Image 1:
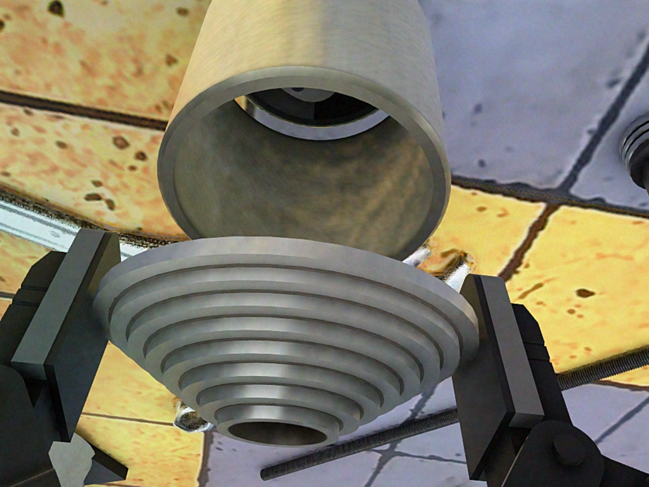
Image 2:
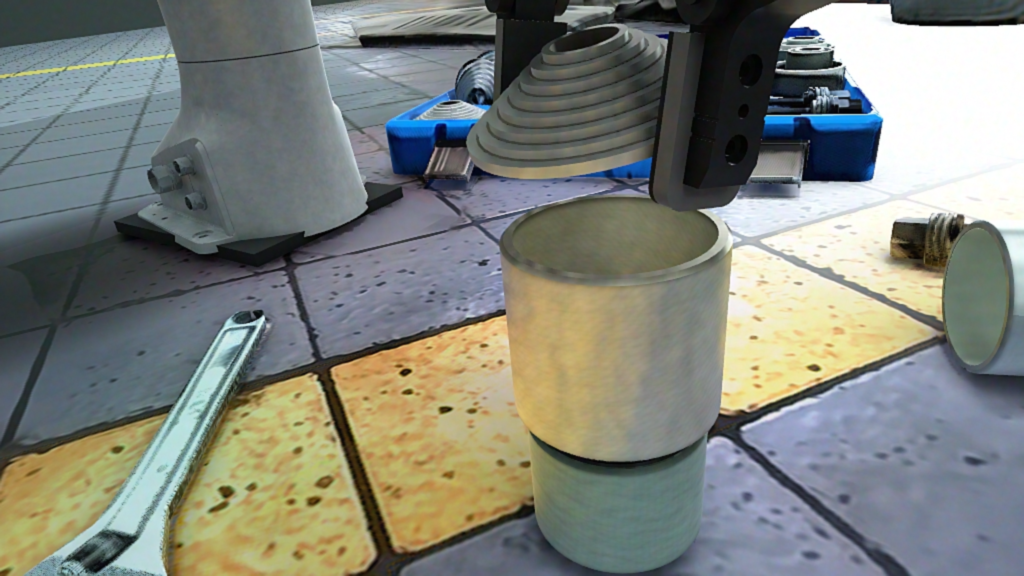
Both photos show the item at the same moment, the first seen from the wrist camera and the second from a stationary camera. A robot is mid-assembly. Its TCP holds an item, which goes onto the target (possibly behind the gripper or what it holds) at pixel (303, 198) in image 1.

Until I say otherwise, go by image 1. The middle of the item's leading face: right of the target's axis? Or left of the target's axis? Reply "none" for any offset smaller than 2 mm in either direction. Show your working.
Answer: Leading end at (288, 328), target at (303, 198)
Gap along the axis ≈ 34.9 mm
Pushed straight on, it lands at (300, 208)
Its miss has a component of 2.3 px left
Scale that way ≈ 4.19 px/mm
Offset = 2.3 / 4.19 = 0.5 mm
So: none

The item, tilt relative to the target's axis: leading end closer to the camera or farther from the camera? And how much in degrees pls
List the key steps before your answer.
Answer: If it were straight, the item would be seen about 56° from end-on
It's seen about 68° from end-on
Its rear end leans 68 - 56 = 12° farther from the camera, so its leading end points closer to the camera
So: 12 degrees closer

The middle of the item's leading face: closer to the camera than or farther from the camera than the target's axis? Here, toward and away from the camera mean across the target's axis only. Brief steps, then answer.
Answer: Image 1: leading end at (288, 328), target at (303, 198)
Image 2: leading end at (599, 115), target at (612, 230)
Let g be the gap along the axis, d the offset away from image 1's camera, and s the offset to the right in image 1
s ≈ -0.5 mm
In image 1 it looks 26.7 mm out along the axis: 0.69 g + 0.72 d = 26.7
In image 2 it looks 31.7 mm out along the axis: 0.93 g - 0.23 d - 0.3 s = 31.7
Solving: g = 34.8 mm, d = 3.7 mm
So: farther

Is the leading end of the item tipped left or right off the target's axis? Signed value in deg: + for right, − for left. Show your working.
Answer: Leading end at (288, 328)
20 mm back along its center line: (278, 428)
If it were straight, that would be at (279, 420)
The difference has a component of 0.2 px left
At about 5.43 px/mm, that's 0.2 / 5.43 = 0.0 mm
Its rear end leans asin(0.0 / 20) = 0° that way
So: 0
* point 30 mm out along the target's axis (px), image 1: (293, 299)
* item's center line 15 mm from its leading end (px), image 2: (588, 61)
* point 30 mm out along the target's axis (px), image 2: (611, 131)
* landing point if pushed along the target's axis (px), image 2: (602, 232)
